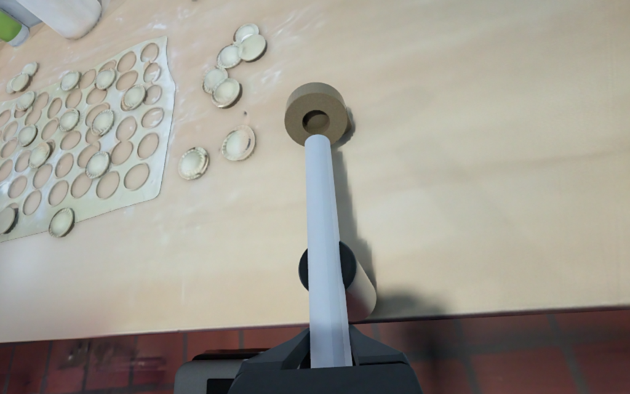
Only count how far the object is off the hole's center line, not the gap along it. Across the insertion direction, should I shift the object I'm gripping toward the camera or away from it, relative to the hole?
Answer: I should shift it toward the camera.
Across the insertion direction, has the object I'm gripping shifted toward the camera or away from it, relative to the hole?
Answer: It has shifted away from the camera.
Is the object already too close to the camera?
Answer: No
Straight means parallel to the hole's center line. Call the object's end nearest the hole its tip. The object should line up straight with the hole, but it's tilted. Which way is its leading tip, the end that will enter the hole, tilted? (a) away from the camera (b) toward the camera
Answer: b
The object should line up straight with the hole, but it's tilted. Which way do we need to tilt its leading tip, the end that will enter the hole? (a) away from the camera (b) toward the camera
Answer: a
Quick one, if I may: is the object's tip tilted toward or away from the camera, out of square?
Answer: Toward
